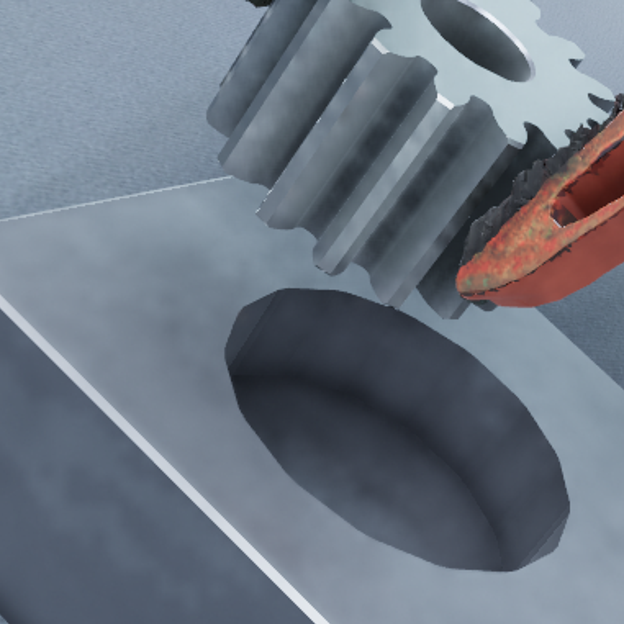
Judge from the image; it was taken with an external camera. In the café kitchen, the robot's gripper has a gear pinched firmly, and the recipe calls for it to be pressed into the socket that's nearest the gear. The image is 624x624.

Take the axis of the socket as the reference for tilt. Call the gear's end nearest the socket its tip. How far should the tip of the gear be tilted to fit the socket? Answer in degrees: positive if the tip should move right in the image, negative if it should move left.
+3°
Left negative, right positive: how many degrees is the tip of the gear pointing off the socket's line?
-3°
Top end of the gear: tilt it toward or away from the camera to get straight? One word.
away
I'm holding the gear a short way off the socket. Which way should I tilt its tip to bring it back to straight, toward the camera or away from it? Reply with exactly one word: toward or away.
toward
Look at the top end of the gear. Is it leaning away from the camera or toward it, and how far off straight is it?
Toward the camera, 2 degrees
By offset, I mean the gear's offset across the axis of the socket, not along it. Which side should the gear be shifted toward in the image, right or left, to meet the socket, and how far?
Right, 19.3 mm
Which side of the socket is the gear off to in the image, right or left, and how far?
Left, 19.3 mm
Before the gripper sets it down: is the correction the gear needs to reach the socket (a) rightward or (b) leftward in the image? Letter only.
a
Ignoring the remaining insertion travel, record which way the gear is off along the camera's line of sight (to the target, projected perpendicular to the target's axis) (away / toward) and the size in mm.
Away, 16.5 mm
